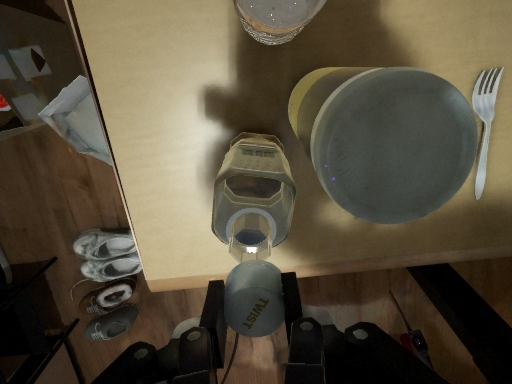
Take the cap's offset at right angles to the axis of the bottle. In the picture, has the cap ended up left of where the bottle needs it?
No

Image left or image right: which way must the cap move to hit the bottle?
Image left

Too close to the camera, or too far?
Too far.
